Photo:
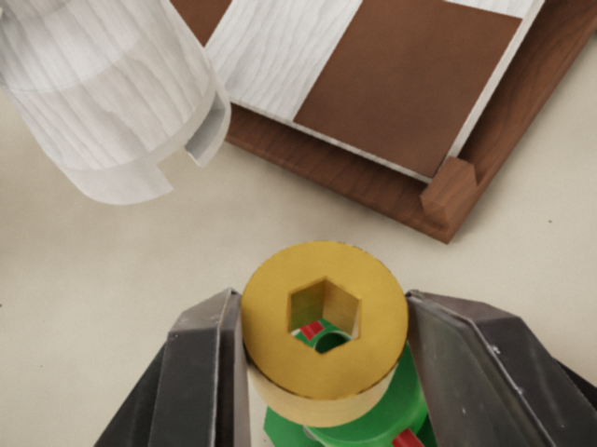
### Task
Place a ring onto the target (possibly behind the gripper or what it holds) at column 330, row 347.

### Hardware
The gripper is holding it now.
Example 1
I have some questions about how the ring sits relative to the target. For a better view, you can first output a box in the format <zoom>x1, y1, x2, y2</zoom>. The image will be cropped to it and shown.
<zoom>220, 217, 450, 447</zoom>
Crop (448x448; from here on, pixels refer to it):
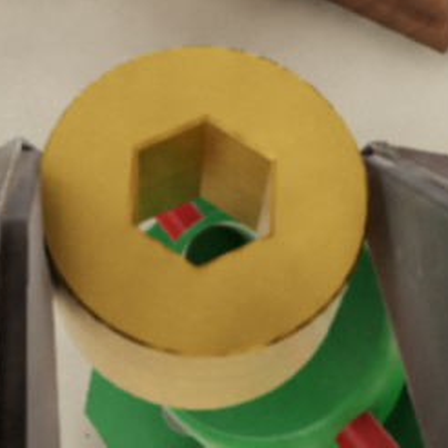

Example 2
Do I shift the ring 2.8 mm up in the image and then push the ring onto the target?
No. Tilt the ring's top 18° left and 3° up in the image, pivoting on its bottom. Then make that move, and push it straight on.

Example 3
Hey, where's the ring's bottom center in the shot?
(195, 262)

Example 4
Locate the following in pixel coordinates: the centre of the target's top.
(215, 254)

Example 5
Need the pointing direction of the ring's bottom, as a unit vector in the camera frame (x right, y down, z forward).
[0.00, 0.51, 0.86]

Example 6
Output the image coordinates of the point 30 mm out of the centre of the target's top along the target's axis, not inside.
(106, 109)

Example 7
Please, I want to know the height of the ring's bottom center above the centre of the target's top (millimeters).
5.4 mm

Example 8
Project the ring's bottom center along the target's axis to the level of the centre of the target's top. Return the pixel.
(212, 283)
